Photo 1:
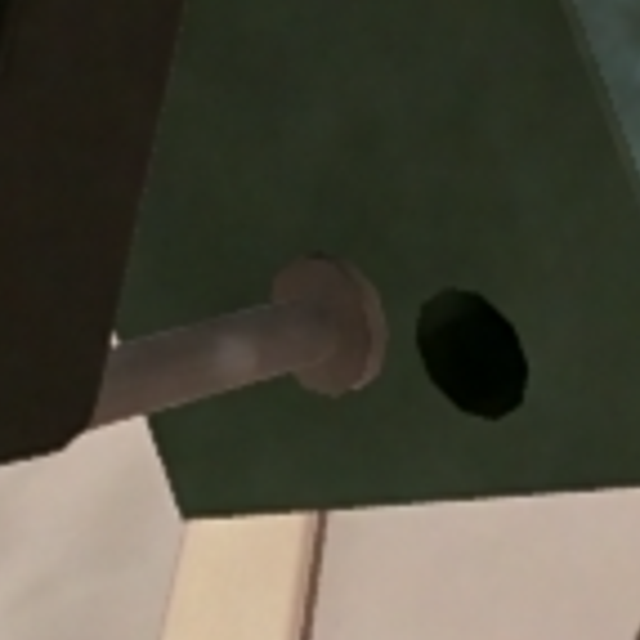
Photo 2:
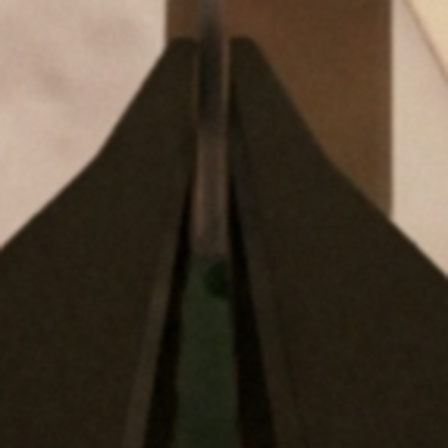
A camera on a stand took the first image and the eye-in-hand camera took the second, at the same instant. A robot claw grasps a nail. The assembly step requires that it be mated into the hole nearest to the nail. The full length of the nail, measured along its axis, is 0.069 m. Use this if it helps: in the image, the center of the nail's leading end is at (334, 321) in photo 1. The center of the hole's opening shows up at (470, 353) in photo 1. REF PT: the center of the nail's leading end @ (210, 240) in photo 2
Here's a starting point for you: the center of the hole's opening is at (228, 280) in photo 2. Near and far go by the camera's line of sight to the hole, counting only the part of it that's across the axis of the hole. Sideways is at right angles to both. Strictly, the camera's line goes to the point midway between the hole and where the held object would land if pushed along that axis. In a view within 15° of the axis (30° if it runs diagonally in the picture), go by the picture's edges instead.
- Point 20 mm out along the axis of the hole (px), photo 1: (218, 496)
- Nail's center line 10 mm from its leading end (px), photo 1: (189, 362)
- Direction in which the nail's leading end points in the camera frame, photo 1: [0.78, -0.07, 0.62]
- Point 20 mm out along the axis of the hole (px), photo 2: (231, 162)
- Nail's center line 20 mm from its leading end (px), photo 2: (210, 127)
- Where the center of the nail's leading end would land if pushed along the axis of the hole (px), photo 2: (209, 310)
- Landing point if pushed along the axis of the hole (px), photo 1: (474, 249)
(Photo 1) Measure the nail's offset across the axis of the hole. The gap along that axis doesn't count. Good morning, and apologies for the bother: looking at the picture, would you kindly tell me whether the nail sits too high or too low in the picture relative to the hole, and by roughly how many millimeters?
Too high, by 4.7 mm
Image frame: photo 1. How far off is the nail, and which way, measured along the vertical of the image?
4.7 mm toward the top
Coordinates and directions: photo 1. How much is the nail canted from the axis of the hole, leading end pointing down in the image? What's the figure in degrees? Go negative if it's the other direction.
8
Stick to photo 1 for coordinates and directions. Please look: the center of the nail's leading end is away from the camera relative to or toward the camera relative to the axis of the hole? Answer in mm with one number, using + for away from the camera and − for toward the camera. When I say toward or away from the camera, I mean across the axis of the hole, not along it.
-4.2
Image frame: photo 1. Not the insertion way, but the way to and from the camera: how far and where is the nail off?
4.2 mm too close to the camera
